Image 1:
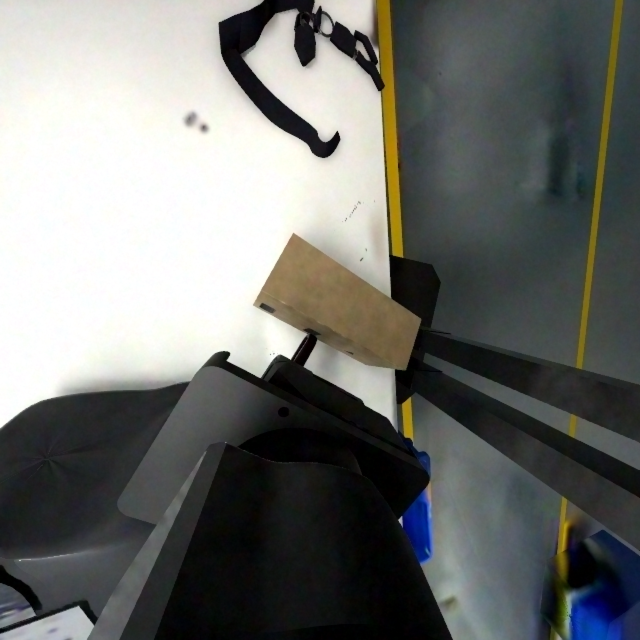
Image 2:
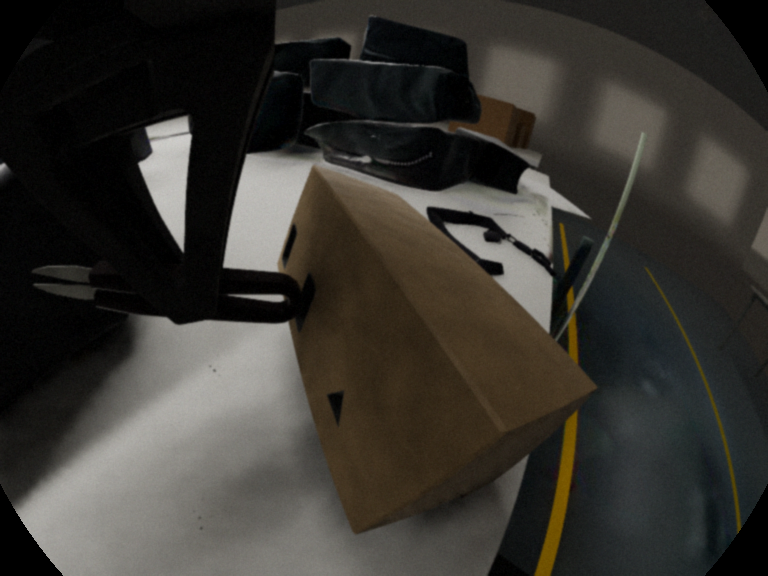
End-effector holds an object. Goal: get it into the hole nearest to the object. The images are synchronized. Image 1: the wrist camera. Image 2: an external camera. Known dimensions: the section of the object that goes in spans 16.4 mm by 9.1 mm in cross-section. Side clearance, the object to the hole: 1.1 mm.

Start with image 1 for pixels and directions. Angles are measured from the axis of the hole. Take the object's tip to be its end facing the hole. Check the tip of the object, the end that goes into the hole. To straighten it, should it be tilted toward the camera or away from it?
Away from it

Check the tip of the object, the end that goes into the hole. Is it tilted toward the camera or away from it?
Toward the camera

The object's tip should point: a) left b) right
a

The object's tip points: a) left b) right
b

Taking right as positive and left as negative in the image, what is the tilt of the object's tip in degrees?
6°

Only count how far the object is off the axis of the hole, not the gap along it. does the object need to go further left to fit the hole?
yes

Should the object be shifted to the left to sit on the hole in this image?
Yes

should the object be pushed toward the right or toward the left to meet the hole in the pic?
toward the left

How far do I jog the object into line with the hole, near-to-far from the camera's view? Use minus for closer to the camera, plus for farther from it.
+1.7 mm

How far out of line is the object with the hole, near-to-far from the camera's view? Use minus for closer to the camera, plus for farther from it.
-1.7 mm

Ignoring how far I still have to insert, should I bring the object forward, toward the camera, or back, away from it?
I should bring it back.
